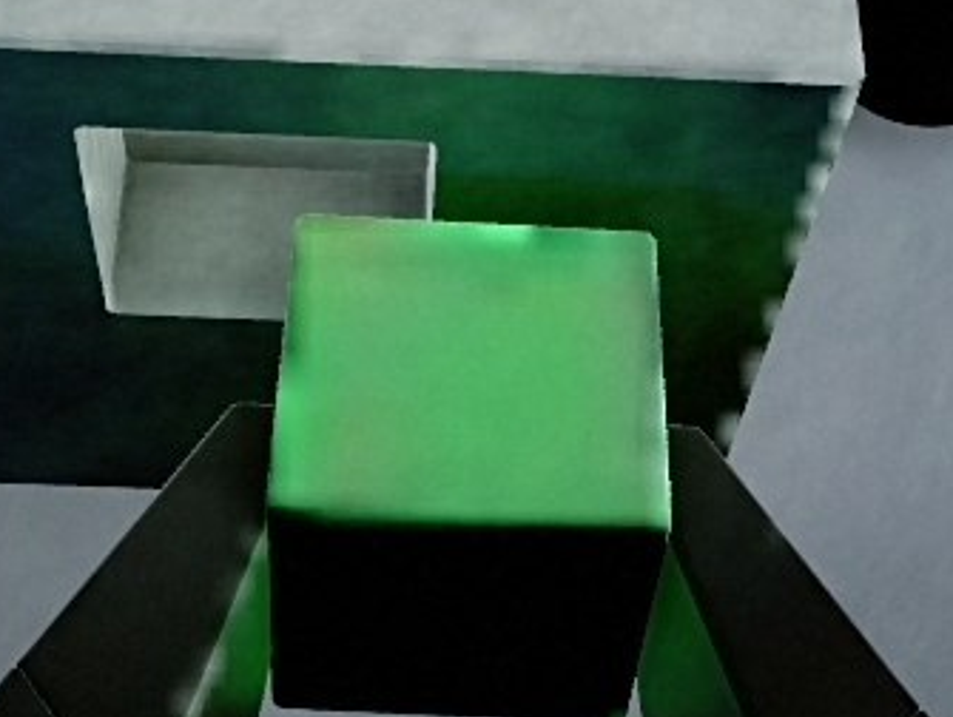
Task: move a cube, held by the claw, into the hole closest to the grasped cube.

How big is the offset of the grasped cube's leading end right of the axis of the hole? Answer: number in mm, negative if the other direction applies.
17.0

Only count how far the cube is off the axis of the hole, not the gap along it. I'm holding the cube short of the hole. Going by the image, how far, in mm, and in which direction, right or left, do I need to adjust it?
17.0 mm, left

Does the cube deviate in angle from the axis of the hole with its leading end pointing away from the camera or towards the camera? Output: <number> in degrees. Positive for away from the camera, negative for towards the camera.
9

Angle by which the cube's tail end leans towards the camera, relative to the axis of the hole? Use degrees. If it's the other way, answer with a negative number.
9

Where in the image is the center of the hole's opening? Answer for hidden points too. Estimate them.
(261, 233)

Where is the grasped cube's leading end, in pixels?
(466, 333)

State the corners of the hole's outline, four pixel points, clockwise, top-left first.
(72, 126), (437, 141), (424, 325), (107, 313)

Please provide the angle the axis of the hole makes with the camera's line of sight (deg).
57 degrees

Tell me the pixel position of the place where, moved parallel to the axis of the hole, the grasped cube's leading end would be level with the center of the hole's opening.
(467, 237)
